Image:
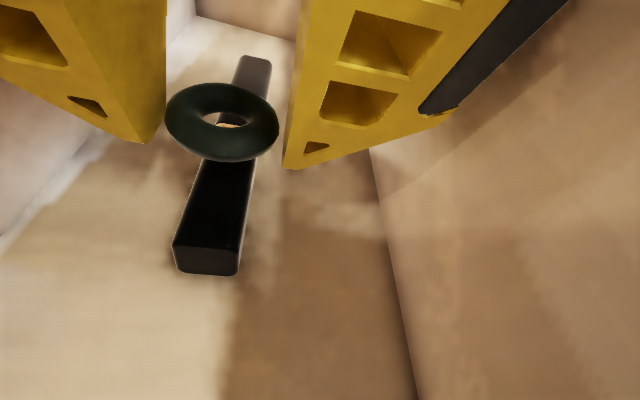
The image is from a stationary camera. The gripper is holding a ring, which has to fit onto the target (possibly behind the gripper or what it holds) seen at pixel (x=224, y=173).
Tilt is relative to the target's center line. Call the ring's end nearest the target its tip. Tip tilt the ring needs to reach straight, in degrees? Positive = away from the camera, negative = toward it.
+2°
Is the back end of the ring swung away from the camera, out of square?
Yes
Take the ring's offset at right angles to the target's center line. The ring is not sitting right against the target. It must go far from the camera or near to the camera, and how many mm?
Near to the camera, by 3.3 mm.
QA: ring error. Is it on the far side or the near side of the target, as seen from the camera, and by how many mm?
Far side, 3.3 mm
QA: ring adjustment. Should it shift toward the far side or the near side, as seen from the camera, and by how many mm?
Near side, 3.3 mm
